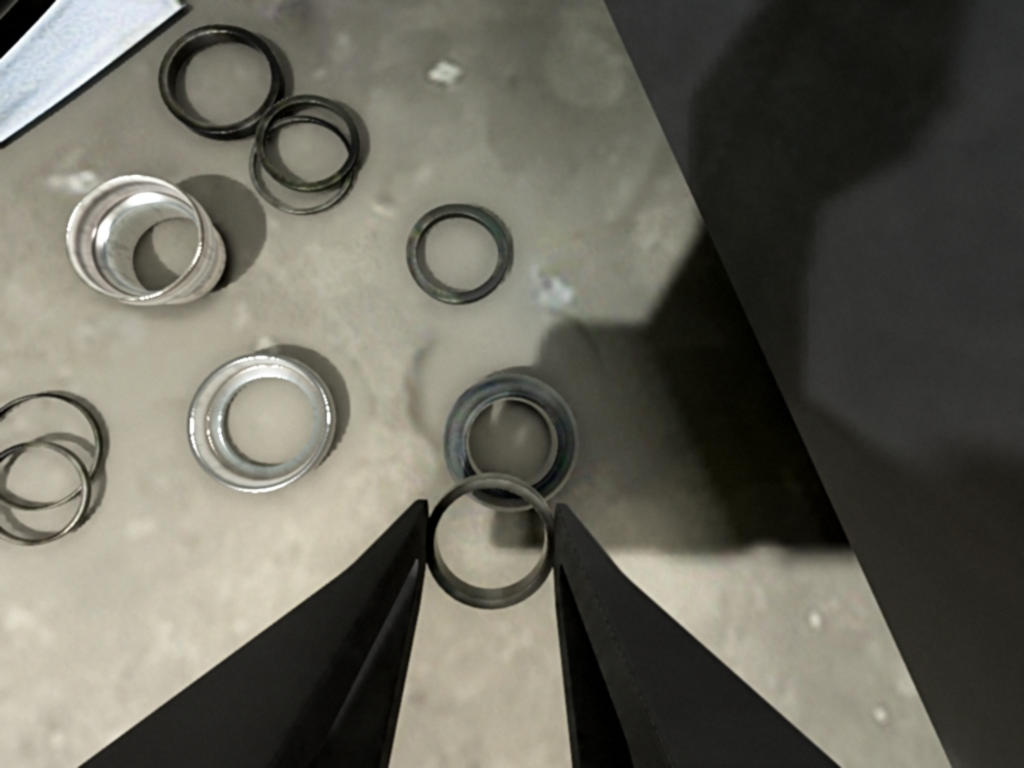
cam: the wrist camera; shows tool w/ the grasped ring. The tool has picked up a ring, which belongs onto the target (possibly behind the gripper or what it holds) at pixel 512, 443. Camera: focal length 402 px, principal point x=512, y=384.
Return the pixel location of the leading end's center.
x=491, y=535
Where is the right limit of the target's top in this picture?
x=568, y=443
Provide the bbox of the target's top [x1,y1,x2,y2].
[455, 387, 568, 500]
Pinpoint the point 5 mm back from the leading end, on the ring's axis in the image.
x=490, y=543
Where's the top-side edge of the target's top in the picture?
x=512, y=387
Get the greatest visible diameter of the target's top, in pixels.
114 px
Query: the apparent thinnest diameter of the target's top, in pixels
111 px
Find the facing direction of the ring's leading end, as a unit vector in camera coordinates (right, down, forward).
[-0.02, -0.03, 1.00]
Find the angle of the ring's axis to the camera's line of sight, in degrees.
23°
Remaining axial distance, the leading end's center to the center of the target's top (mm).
Hard to tell when looking along the axis: roughly 10 to 24 mm. A side view would help.
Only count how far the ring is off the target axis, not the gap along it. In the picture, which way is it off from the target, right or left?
left
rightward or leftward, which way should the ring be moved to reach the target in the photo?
rightward
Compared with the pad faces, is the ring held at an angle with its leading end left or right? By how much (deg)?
0°
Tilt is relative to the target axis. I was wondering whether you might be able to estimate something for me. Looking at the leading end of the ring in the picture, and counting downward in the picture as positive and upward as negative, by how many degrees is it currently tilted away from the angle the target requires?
-7°
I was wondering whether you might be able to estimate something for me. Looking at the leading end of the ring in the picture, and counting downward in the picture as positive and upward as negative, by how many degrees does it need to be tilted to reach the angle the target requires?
+7°
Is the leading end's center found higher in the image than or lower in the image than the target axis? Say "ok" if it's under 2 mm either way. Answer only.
lower
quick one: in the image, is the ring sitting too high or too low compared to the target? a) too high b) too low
b
